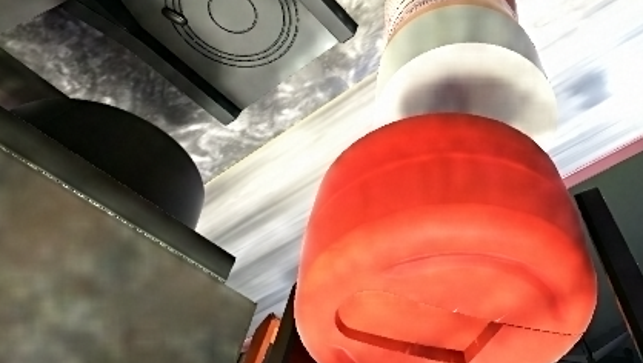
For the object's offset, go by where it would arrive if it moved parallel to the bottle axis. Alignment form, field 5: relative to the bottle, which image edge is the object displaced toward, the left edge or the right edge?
Left edge
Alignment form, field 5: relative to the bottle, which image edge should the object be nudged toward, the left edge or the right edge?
Right edge
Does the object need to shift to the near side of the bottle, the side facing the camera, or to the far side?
near
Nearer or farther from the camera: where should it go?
nearer
